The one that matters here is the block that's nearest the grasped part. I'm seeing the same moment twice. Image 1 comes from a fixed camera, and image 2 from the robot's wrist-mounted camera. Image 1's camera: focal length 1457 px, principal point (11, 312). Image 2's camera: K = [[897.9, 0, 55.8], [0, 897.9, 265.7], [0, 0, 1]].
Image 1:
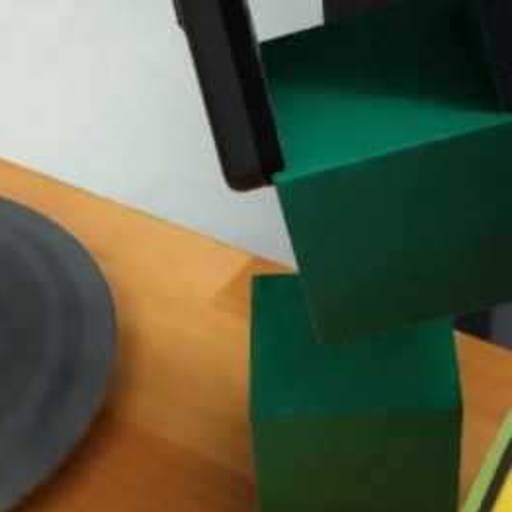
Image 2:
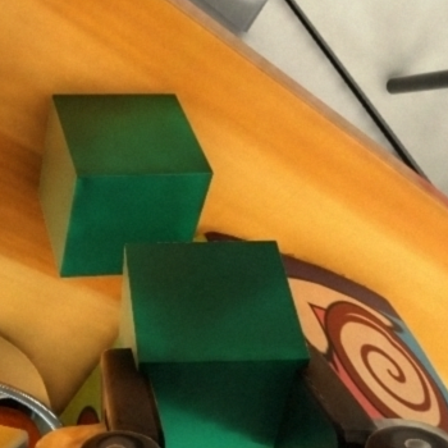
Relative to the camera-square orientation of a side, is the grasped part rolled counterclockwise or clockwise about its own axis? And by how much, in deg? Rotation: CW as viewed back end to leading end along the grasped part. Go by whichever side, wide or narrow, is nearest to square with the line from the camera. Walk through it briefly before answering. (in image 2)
Across its leading end, its midline runs from (121, 293) to (265, 290)
Square to the camera, that would run from (122, 304) to (266, 279)
So it's rolled about 13° clockwise
Answer: 13° clockwise
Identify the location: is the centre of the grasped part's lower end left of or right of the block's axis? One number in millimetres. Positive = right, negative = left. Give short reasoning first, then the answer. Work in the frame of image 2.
Leading end at (193, 291), block at (134, 227)
Gap along the axis ≈ 18.3 mm
Pushed straight on, it lands at (169, 231)
Its miss has a component of 31.2 px right
Scale that way ≈ 4.66 px/mm
Offset = 31.2 / 4.66 = 6.7 mm
Answer: 6.7
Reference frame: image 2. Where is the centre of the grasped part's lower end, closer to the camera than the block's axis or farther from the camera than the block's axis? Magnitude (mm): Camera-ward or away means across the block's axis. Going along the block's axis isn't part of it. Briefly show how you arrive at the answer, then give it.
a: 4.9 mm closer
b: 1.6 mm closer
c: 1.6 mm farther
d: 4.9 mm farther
Image 2: leading end at (193, 291), block at (134, 227)
Image 1: leading end at (410, 248), block at (350, 337)
Let g be the gap along the axis, d the offset away from image 2's camera, and s the offset to the right in image 2
s ≈ 6.7 mm
In image 2 it looks 16.3 mm out along the axis: 0.71 g + 0.7 d - 0.02 s = 16.3
In image 1 it looks 11.9 mm out along the axis: 0.7 g - 0.63 d + 0.33 s = 11.9
Solving: g = 18.3 mm, d = 4.9 mm
Answer: d
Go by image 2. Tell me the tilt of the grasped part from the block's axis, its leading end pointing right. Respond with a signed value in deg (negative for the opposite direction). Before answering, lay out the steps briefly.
Leading end at (193, 291)
20 mm back along its center line: (207, 370)
If it were straight, that would be at (224, 368)
The difference has a component of 16.1 px left
At about 5.36 px/mm, that's 16.1 / 5.36 = 3.0 mm
Its back end leans asin(3.0 / 20) = 9° that way, so its leading end points right
Answer: 9
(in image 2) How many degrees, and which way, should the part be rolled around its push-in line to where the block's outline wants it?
7° clockwise.
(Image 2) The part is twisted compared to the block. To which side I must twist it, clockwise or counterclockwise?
Clockwise
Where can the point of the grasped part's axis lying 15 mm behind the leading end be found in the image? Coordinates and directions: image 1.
(393, 165)
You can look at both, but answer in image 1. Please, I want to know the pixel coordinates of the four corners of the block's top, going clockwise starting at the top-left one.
(250, 272), (447, 264), (465, 409), (247, 414)
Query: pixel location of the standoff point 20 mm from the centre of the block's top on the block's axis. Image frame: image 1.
(348, 234)
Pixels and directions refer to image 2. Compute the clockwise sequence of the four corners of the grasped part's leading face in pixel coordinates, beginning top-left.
(124, 242), (277, 238), (254, 335), (118, 339)
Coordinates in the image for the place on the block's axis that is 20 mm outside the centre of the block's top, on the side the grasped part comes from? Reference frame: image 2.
(158, 295)
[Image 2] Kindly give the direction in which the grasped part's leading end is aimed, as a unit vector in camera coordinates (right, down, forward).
[-0.03, -0.72, 0.70]
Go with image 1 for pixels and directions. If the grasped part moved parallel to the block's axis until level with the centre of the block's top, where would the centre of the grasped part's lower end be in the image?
(409, 342)
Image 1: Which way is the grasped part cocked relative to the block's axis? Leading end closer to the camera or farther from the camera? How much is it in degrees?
2° farther
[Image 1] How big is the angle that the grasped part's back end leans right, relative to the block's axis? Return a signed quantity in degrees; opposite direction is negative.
-9
